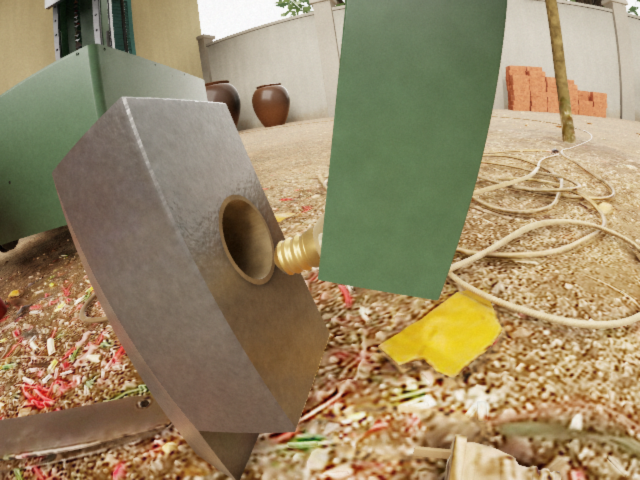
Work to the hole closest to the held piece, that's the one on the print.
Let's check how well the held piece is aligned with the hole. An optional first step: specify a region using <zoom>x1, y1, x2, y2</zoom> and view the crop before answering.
<zoom>160, 130, 380, 350</zoom>
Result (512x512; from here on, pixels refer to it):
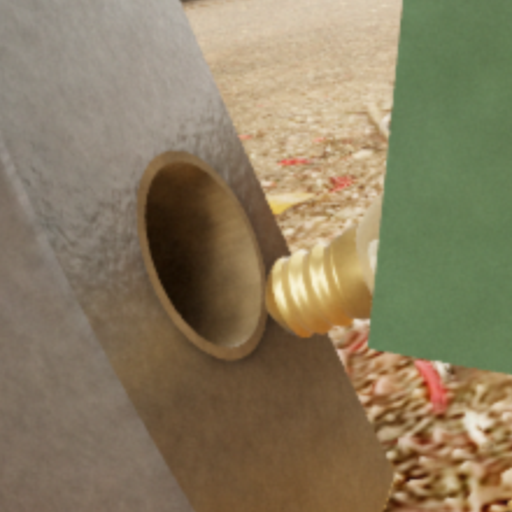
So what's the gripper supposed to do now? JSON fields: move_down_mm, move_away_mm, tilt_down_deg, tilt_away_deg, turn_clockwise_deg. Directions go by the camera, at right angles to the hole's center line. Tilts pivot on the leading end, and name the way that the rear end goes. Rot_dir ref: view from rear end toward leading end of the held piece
{"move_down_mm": -7.8, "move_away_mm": -1.3, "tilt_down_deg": 1, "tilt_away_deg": 2, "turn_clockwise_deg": 0}
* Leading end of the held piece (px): [273, 305]
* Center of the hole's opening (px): [208, 252]
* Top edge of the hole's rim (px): [177, 161]
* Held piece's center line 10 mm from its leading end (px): [352, 278]
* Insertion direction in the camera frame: [-0.89, 0.30, 0.33]
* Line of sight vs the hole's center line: 59 deg
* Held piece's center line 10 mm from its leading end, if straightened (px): [353, 278]
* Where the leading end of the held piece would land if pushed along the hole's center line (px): [237, 316]
